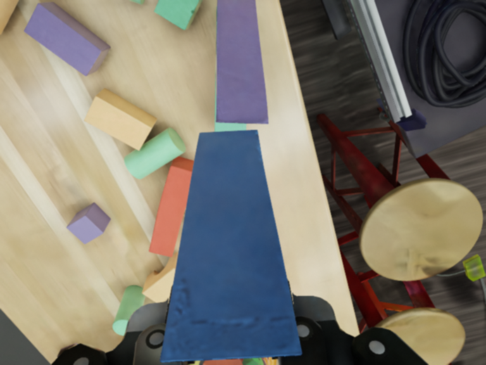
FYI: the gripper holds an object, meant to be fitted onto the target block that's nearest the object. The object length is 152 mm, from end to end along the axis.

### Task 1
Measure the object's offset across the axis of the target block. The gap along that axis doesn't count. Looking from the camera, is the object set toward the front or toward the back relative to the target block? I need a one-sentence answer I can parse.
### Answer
It is set toward the front.

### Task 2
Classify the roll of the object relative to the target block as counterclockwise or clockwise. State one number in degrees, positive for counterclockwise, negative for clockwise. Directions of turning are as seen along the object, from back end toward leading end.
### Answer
+4.3

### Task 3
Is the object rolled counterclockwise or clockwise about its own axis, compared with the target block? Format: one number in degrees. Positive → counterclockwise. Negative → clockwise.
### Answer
+4.3

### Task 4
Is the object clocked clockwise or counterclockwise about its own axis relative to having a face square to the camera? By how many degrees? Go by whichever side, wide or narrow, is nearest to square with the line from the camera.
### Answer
Counterclockwise, 2.1 deg
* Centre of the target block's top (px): (230, 114)
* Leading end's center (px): (231, 183)
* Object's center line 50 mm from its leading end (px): (231, 227)
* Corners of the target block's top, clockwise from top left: (214, 75), (249, 76), (245, 149), (214, 148)
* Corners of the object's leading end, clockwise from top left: (199, 131), (257, 129), (258, 227), (208, 229)
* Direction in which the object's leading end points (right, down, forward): [-0.03, -0.48, 0.87]

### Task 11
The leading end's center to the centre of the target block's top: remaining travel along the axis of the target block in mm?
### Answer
Can't tell exactly from this far: about 158 to 200 mm. A closer look would help.
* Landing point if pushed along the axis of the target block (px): (230, 107)
